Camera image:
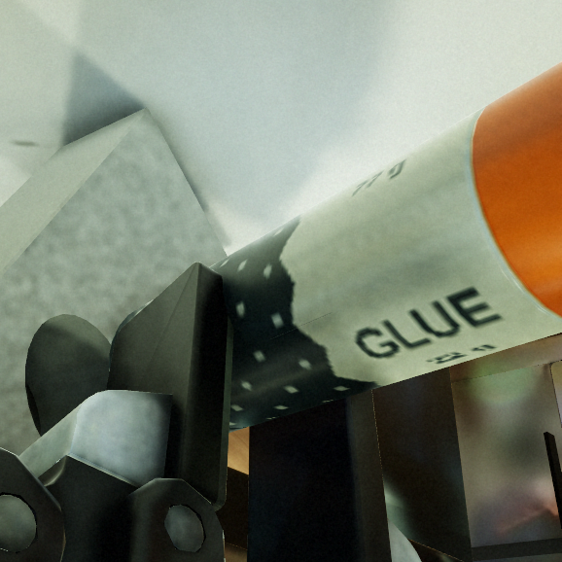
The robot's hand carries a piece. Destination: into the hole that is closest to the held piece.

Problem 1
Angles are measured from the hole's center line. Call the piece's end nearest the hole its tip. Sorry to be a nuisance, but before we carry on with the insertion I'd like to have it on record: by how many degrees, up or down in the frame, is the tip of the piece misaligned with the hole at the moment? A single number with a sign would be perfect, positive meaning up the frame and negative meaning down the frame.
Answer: -6°

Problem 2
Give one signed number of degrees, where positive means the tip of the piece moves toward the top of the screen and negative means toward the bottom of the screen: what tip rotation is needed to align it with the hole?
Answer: 6

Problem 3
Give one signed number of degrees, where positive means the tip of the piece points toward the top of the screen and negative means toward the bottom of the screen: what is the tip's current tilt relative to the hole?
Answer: -6

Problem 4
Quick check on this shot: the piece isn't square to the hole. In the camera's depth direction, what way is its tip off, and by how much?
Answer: Away from the camera, 23°

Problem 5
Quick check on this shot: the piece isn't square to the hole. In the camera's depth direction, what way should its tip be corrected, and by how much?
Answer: Toward the camera, 23°

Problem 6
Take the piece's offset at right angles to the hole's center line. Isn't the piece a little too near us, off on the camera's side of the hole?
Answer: No

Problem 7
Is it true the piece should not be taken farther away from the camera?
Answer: Yes

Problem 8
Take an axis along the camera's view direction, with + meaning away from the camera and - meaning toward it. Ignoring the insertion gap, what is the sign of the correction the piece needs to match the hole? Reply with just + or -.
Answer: -
